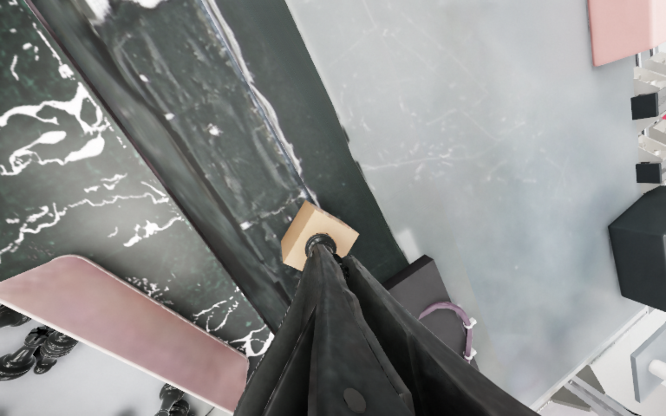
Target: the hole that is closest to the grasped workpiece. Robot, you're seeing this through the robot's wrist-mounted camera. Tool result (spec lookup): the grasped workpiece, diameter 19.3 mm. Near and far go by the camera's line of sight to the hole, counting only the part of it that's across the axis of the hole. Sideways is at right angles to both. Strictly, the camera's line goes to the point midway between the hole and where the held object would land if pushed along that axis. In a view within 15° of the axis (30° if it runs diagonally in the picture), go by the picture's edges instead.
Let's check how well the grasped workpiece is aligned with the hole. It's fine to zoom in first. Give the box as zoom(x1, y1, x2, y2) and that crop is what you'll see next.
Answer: zoom(260, 190, 360, 290)
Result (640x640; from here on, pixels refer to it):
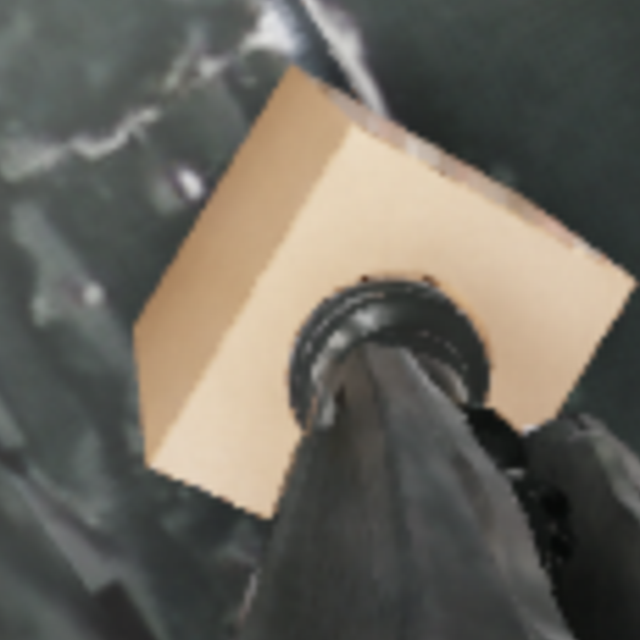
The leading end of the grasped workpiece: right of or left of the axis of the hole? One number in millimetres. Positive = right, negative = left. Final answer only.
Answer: 0
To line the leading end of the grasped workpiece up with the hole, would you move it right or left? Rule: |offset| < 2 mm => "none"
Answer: none
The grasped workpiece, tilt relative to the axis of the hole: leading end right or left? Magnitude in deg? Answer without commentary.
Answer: 0 degrees
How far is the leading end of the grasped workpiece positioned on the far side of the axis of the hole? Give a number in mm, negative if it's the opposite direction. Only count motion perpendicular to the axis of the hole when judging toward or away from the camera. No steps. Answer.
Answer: -8
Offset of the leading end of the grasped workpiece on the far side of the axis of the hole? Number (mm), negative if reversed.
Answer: -8
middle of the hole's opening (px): (391,372)
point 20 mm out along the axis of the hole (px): (434,442)
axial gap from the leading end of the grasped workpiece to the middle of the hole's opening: 18 mm
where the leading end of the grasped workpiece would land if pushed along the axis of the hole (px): (351,314)
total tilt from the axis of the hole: 1 degree
